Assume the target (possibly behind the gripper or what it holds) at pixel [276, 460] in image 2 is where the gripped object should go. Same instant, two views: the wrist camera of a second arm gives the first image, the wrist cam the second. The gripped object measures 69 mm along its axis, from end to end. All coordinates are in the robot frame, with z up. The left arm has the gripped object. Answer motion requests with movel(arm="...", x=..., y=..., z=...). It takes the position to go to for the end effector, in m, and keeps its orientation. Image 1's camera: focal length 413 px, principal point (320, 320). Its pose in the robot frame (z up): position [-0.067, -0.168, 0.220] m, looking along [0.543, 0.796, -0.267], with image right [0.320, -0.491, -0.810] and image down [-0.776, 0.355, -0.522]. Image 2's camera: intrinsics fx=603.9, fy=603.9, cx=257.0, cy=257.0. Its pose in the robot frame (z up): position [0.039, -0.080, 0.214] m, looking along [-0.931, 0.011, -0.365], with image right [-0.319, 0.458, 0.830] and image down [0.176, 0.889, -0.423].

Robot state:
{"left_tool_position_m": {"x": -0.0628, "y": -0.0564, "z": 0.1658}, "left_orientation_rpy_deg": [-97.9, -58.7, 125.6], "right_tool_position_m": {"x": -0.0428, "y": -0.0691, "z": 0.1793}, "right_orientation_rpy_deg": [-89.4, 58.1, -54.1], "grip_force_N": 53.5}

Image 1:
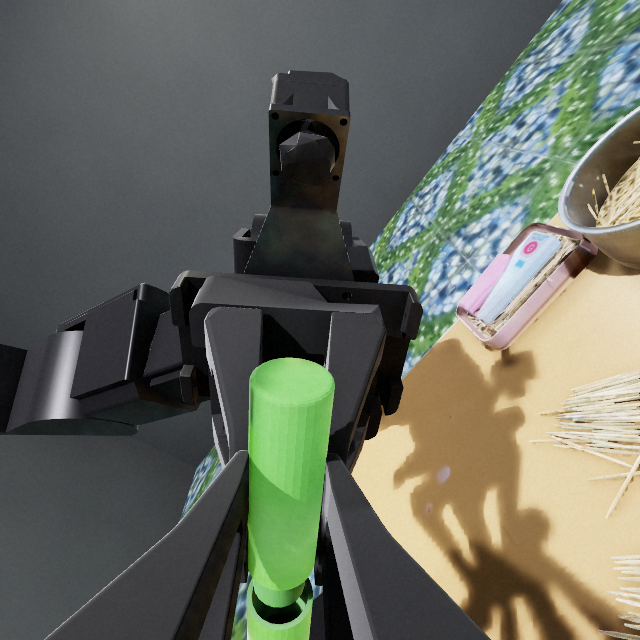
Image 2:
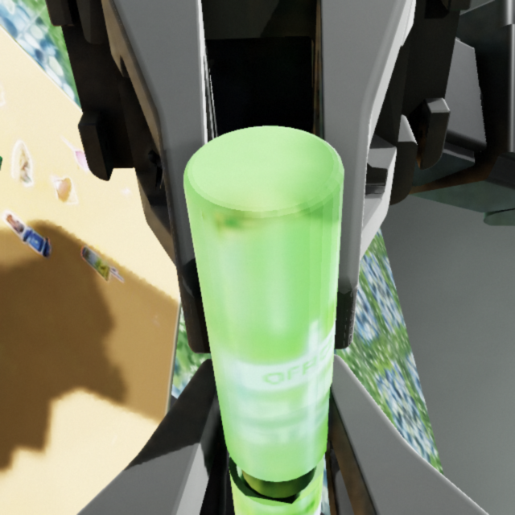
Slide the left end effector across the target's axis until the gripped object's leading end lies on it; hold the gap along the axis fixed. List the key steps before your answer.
Now at {"x": -0.0628, "y": -0.0564, "z": 0.1658}
Move by {"x": -0.0013, "y": -0.0012, "z": -0.0003}
x: -0.0628 - 0.0013 = -0.0641
y: -0.0564 - 0.0012 = -0.0576
z: 0.1658 - 0.0003 = 0.1655
So: movel(arm="left", x=-0.0641, y=-0.0576, z=0.1655)
